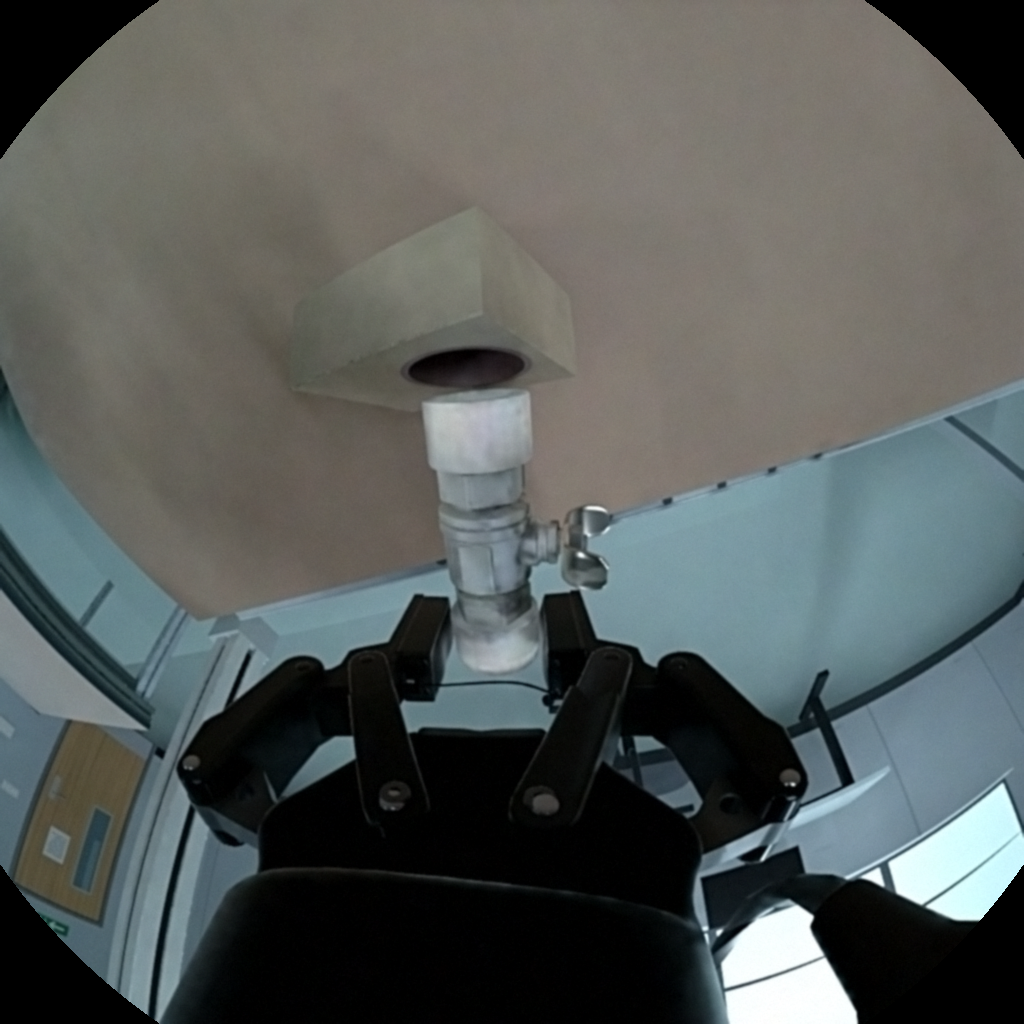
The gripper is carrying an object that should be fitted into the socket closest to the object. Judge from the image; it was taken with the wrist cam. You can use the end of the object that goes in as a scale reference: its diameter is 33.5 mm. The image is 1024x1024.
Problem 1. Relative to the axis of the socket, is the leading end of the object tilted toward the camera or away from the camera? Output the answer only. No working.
toward
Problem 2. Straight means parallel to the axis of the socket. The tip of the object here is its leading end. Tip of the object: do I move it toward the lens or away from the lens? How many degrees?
Away from the lens, 22°
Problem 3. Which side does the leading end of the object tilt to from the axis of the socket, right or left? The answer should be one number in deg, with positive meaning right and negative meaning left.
-1
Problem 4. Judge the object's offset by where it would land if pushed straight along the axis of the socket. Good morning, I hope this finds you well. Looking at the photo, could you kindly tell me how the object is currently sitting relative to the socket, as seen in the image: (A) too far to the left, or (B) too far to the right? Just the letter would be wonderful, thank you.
B
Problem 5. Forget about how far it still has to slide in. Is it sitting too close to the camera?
No
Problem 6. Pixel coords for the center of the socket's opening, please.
(466,369)
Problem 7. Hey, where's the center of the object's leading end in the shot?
(475,394)
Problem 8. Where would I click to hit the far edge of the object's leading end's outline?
(474,389)
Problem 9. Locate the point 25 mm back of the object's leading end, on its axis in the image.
(481,470)
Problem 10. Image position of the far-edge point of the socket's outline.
(467,385)
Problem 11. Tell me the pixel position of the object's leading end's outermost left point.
(421,399)
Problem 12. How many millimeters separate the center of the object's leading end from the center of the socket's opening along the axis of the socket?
7.2 mm
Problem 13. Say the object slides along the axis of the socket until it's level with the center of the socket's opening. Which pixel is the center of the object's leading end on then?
(474,372)
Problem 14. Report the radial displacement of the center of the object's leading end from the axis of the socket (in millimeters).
4.4
